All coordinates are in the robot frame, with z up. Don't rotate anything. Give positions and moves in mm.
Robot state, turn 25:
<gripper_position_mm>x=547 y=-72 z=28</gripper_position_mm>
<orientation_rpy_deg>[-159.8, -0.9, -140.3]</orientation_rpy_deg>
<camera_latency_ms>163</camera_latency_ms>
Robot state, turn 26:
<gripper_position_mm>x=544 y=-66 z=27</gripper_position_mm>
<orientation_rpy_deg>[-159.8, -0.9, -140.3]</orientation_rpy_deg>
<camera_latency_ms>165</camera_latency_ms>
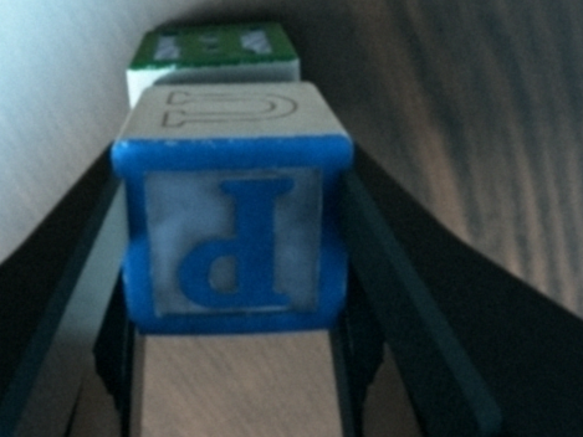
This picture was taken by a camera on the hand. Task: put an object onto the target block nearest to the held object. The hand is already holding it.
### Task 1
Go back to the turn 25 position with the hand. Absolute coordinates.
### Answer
x=547 y=-72 z=28
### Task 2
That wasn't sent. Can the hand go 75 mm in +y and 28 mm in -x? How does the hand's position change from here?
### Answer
x=-28 y=75 z=0
